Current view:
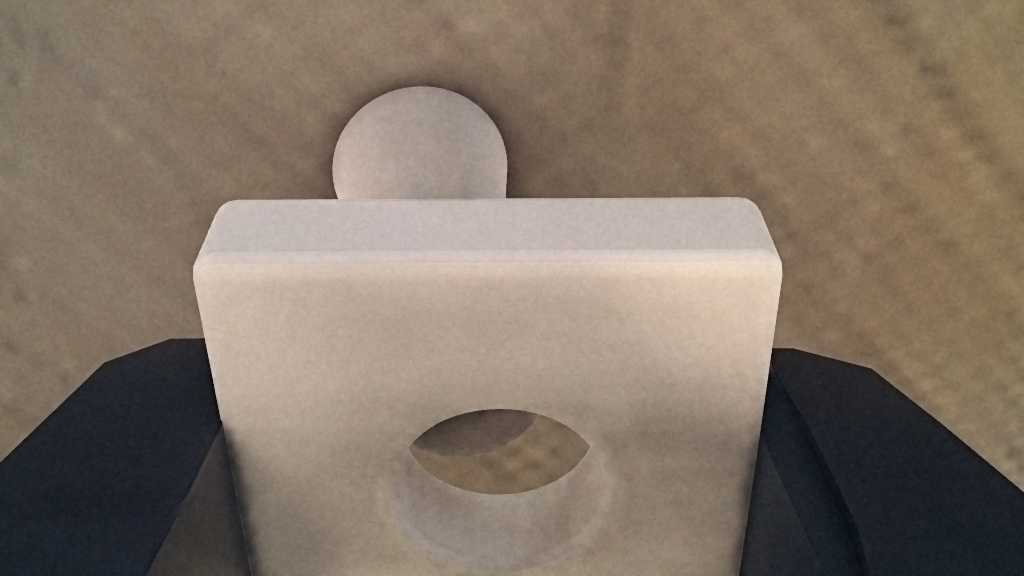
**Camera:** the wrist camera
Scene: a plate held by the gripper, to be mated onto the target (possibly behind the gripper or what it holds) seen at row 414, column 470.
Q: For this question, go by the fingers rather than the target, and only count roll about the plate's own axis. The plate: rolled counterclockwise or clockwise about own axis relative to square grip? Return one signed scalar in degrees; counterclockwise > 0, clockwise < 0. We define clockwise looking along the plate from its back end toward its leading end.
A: +1

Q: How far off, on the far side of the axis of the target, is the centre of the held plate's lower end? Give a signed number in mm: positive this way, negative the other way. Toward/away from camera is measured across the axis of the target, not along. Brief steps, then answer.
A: Leading end at (494, 416), target at (470, 414)
Gap along the axis ≈ 5.6 mm
Pushed straight on, it lands at (486, 381)
Its miss has a component of 28.2 px to the near side
Scale that way ≈ 8.63 px/mm
Offset = 28.2 / 8.63 = 3.3 mm
=> -3.3

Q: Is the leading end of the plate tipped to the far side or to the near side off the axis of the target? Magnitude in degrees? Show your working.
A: If it were straight, the plate would be seen about 36° from end-on
It's seen about 39° from end-on
Its back end leans 39 - 36 = 3° to the far side, so its leading end points to the near side
=> 3° to the near side

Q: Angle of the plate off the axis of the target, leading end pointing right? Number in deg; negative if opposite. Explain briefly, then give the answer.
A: Leading end at (494, 416)
10 mm back along its center line: (494, 493)
If it were straight, that would be at (511, 486)
The difference has a component of 17.6 px left
At about 12.12 px/mm, that's 17.6 / 12.12 = 1.5 mm
Its back end leans asin(1.5 / 10) = 9° that way, so its leading end points right
=> +9

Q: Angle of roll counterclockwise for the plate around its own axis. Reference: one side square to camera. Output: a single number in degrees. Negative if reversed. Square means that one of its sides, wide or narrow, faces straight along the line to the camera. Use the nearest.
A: +1
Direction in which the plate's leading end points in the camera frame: [-0.01, -0.54, 0.84]
